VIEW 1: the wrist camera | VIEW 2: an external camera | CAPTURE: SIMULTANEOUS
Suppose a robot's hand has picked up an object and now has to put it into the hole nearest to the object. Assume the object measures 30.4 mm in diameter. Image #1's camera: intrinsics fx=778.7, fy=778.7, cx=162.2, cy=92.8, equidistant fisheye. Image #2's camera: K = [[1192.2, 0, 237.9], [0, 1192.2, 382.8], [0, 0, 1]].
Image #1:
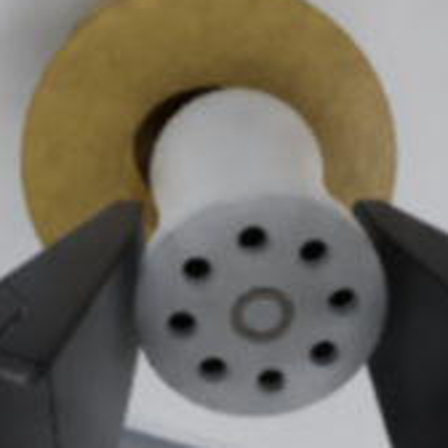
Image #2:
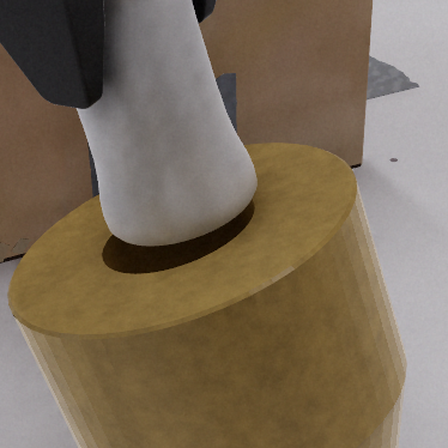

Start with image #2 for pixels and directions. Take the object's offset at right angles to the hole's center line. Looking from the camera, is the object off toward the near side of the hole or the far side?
Far side

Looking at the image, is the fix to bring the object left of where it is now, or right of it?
The fix is to bring it left.

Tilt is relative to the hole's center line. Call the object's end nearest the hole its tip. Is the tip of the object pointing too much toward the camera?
No

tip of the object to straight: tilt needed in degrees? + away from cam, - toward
-3°

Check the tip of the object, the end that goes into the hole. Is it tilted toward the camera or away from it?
Away from it

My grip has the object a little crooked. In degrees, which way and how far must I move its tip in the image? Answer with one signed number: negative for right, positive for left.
-2°

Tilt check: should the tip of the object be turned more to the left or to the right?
right

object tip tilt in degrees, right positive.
-2
